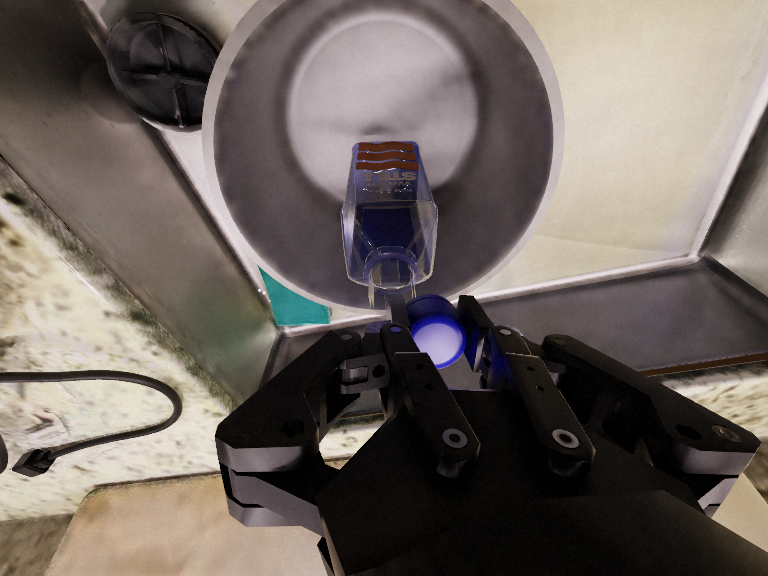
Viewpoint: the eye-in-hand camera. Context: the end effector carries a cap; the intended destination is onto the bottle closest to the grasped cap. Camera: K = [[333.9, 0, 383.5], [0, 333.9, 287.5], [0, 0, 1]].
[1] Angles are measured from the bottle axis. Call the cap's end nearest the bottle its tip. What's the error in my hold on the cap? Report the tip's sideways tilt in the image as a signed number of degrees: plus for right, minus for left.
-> -3°
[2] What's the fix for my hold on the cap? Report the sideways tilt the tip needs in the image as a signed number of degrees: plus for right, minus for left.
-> 3°
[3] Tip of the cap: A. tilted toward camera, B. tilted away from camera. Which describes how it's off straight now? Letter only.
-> B
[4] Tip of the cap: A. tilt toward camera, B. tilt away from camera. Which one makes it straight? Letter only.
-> A
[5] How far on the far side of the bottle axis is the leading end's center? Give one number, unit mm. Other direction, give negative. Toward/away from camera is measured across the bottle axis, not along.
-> 10.8
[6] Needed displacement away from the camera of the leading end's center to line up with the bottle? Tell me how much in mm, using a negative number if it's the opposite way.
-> -10.8
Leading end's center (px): (427, 321)
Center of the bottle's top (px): (392, 300)
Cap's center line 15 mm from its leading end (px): (432, 336)
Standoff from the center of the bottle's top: 7.8 mm
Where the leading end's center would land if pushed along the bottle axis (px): (426, 311)
